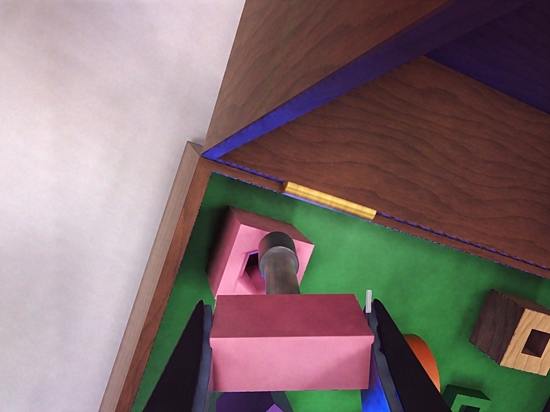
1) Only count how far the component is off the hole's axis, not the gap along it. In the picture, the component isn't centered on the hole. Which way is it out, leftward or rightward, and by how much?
Rightward, 2.5 mm
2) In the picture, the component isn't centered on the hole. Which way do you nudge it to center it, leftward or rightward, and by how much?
Leftward, 2.5 mm
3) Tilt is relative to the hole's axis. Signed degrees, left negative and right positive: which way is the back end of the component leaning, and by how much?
-12°
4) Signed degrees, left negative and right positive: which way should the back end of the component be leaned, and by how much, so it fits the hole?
+12°
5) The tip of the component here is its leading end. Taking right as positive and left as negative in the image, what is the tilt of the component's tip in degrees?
12°
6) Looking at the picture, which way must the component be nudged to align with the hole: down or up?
Down
